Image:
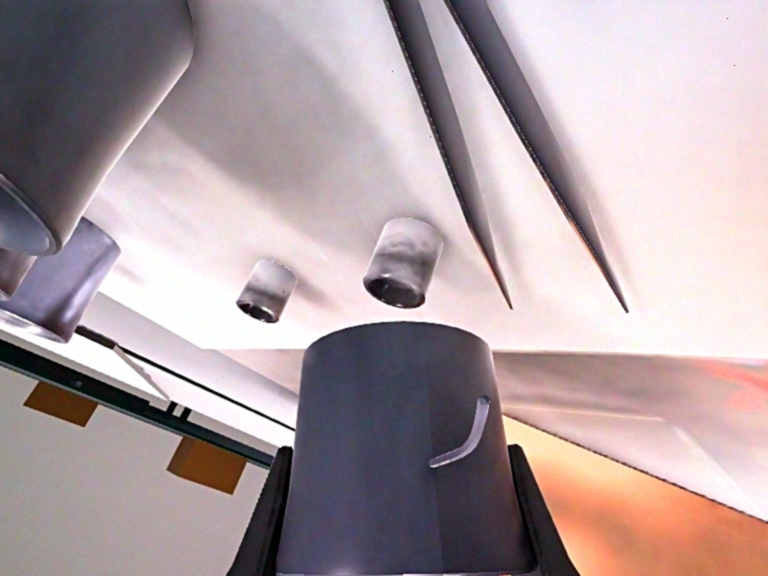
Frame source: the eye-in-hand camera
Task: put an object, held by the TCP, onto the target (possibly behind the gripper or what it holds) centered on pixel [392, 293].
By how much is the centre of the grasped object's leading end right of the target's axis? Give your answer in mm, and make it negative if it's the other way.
7.2

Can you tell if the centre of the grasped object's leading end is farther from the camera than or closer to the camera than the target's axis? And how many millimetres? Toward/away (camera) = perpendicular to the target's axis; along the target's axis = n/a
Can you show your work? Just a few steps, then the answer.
Leading end at x=397, y=361, target at x=392, y=293
Gap along the axis ≈ 13.9 mm
Pushed straight on, it lands at x=411, y=318
Its miss has a component of 17.6 px farther from the camera
Scale that way ≈ 1.47 px/mm
Offset = 17.6 / 1.47 = 12.0 mm
Final answer: farther, 12.0 mm

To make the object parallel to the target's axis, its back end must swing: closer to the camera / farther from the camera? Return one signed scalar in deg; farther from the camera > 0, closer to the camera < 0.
5

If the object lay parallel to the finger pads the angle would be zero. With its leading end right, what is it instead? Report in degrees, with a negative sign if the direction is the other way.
0

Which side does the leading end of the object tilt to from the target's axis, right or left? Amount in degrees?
left, 19°

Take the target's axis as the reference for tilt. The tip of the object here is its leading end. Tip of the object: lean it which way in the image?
Right

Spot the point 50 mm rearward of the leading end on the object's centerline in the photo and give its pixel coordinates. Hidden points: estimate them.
x=403, y=571

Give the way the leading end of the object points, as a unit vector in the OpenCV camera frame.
[-0.02, -0.87, 0.50]

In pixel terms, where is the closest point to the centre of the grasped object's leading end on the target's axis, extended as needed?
x=376, y=339
